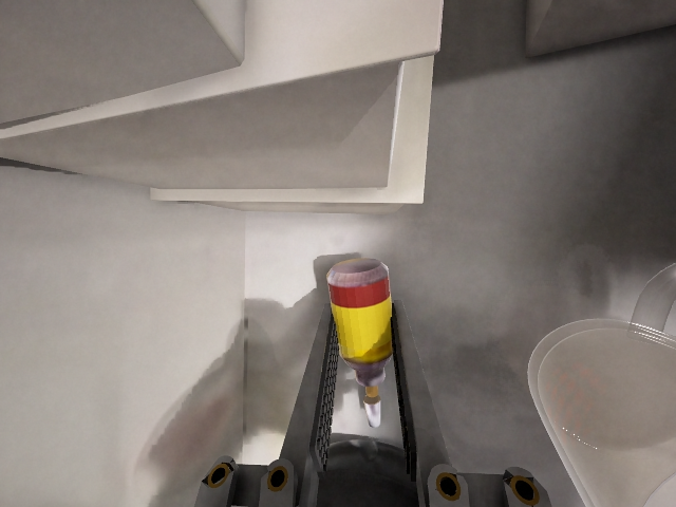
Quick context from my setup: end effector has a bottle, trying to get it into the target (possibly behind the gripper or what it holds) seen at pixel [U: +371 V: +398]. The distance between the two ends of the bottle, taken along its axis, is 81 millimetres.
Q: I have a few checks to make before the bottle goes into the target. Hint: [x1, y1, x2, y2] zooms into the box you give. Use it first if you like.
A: [330, 310, 440, 420]
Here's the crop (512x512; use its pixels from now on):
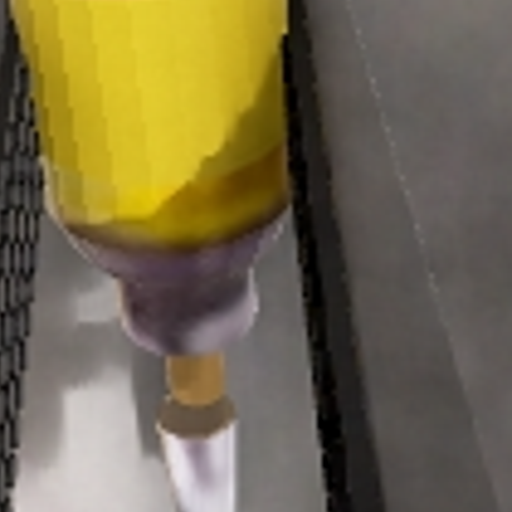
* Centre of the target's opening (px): x=195, y=412
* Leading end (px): x=197, y=384
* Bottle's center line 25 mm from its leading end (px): x=176, y=216
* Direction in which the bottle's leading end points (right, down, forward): [0.14, 0.96, 0.23]
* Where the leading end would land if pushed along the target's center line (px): x=203, y=434
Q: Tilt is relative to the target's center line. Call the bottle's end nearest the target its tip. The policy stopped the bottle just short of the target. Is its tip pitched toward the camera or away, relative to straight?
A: Its tip is pitched away from the camera.
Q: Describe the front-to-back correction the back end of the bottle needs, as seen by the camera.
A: Leaning away from the camera
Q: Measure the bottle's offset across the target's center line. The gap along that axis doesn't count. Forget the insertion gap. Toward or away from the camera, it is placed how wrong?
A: Too much toward the camera
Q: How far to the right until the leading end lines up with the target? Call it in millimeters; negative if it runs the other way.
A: -1
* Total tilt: 7 degrees
